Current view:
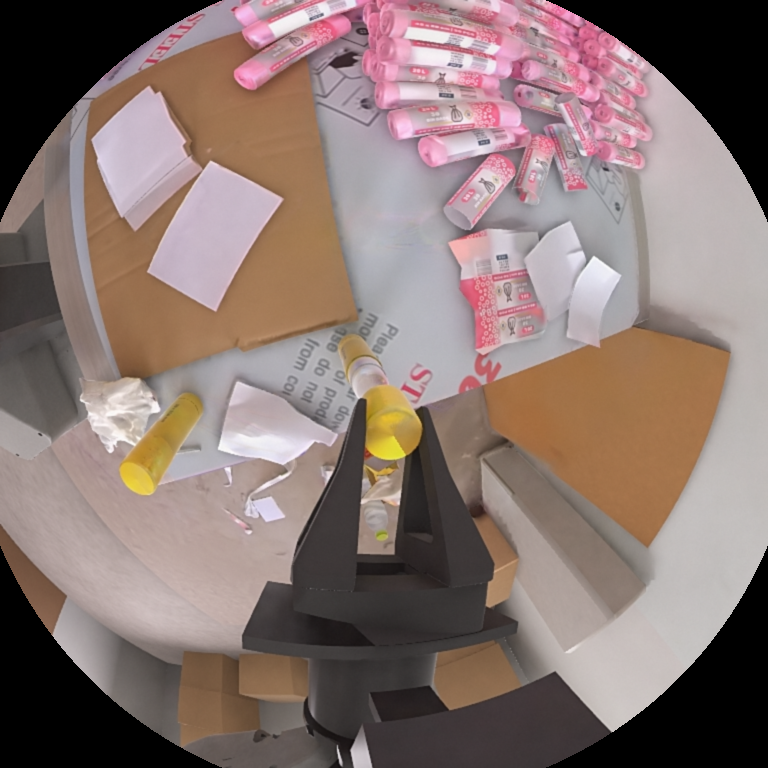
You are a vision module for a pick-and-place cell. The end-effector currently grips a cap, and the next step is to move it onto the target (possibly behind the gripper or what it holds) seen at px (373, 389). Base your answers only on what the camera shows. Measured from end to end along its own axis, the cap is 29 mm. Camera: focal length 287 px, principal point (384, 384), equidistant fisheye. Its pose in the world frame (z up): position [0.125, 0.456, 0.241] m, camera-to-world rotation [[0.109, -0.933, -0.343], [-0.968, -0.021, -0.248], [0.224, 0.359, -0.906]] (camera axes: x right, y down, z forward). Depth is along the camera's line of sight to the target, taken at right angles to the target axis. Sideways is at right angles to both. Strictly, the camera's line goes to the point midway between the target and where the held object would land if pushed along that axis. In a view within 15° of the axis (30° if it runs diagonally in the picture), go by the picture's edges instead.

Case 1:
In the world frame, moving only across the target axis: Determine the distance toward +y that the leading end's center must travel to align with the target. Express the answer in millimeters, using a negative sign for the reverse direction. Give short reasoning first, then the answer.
Move to the right ≈ -0.5 mm, along [0.50, -0.86, 0.00]
Move further from the camera ≈ -3.8 mm, along [-0.86, -0.50, 0.00]
y: -0.5 × -0.86 + -3.8 × -0.5 = 2.3 mm
So: 2.3
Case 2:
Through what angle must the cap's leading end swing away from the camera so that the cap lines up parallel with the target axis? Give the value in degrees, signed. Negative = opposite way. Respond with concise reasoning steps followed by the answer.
If it were straight, the cap would be seen about 29° from end-on
It's seen about 25° from end-on
Its rear end leans 29 - 25 = 4° nearer to the camera, so its leading end points further from the camera
So: -4
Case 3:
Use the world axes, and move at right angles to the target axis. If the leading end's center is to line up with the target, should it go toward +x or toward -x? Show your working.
Move to the right ≈ -0.5 mm, along [0.50, -0.86, 0.00]
Move further from the camera ≈ -3.8 mm, along [-0.86, -0.50, 0.00]
x: -0.5 × 0.5 + -3.8 × -0.86 = 3.0 mm
So: +x
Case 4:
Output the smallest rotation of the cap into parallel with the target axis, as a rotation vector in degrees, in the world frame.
[5, -2, 0]
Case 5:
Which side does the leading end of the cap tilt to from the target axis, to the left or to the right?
right
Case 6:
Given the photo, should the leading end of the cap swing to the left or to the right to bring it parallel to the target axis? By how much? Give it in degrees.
left, 3°
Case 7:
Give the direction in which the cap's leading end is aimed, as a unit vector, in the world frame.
[-0.04, -0.08, -1.00]
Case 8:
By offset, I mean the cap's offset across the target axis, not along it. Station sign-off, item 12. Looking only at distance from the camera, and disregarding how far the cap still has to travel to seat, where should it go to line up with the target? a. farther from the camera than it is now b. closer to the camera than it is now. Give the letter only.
b
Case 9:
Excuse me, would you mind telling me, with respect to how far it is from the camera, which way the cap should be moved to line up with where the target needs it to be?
Nearer the camera
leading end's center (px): (383, 408)
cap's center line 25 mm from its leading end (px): (392, 431)
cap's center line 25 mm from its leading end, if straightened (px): (396, 433)
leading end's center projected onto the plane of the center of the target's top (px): (376, 394)
